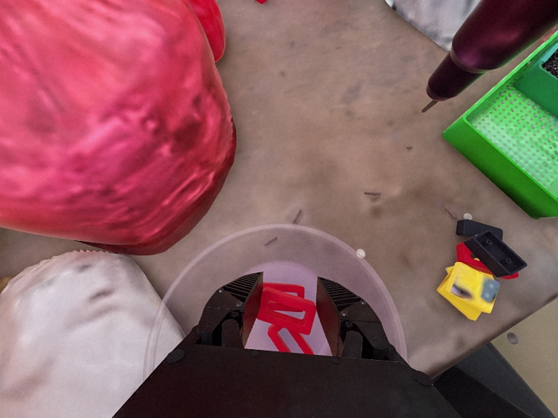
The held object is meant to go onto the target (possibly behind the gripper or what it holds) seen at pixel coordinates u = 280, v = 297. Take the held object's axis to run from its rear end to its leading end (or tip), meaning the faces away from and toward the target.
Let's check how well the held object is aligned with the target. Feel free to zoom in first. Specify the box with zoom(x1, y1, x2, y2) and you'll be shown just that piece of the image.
zoom(220, 240, 340, 360)
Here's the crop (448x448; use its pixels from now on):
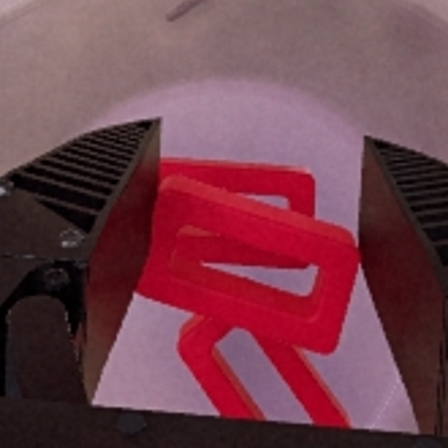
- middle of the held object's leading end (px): (246, 251)
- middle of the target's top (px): (226, 215)
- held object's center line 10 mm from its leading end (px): (246, 270)
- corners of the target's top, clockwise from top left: (142, 160), (317, 172), (313, 272), (133, 259)
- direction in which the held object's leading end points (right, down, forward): [0.04, 0.07, 1.00]
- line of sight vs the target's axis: 12°
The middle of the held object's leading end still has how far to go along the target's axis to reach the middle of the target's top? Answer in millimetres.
Unclear from nearly end-on: roughly 3 to 26 mm. A side view would settle it.
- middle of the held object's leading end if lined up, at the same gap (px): (227, 239)
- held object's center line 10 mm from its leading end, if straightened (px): (248, 264)
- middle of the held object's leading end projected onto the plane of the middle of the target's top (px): (243, 226)
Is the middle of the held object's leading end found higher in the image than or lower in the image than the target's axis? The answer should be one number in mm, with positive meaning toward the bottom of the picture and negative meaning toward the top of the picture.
+2.6
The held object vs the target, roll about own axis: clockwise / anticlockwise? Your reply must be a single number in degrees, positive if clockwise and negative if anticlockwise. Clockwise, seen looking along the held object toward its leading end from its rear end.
+13
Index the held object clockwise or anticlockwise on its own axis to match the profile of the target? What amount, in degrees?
anticlockwise, 13°
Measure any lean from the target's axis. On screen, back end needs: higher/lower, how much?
Higher, 7°
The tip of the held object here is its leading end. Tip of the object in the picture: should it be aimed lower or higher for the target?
lower
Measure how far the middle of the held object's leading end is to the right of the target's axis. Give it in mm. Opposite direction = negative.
+4.4
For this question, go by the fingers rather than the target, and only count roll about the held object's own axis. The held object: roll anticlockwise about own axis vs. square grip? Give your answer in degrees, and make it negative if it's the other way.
-12
